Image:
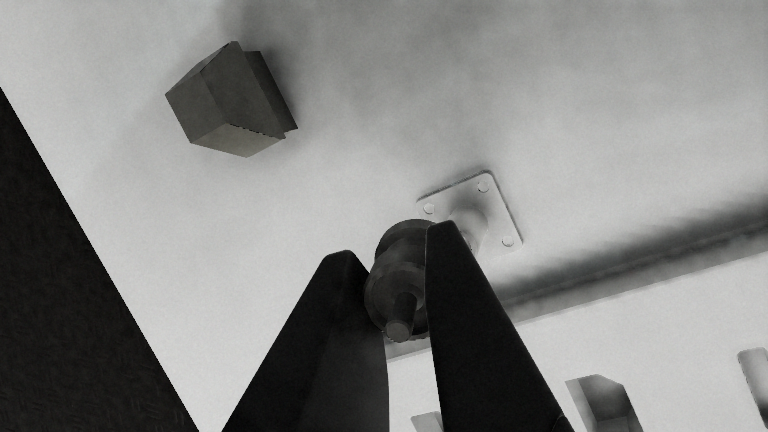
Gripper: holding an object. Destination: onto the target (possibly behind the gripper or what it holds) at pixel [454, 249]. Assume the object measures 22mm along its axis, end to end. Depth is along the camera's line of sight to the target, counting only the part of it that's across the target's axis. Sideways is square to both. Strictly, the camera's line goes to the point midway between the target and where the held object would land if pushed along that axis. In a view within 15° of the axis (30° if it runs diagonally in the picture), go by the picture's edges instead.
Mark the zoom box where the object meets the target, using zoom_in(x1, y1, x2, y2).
zoom_in(320, 170, 530, 380)
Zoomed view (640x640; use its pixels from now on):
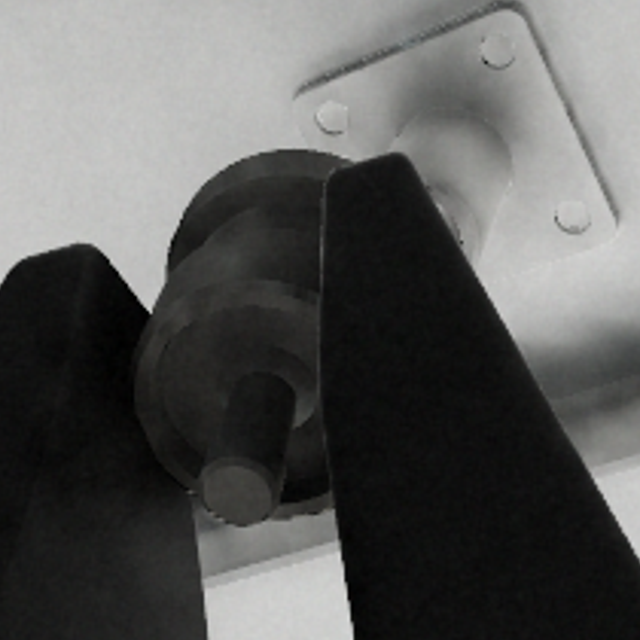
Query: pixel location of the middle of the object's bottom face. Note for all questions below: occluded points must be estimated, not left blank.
(302, 264)
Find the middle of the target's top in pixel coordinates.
(409, 243)
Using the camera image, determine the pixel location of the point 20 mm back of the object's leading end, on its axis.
(245, 465)
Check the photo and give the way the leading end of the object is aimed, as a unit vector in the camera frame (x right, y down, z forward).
[0.19, -0.38, 0.90]
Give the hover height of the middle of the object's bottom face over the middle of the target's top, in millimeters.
7 mm
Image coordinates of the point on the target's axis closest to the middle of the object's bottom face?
(384, 289)
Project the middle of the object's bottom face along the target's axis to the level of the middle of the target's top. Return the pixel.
(332, 221)
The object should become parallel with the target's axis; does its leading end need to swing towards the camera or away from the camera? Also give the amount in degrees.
Away, 1°
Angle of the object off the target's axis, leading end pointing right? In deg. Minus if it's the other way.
-9
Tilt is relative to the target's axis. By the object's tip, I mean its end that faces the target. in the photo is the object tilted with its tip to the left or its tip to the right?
left
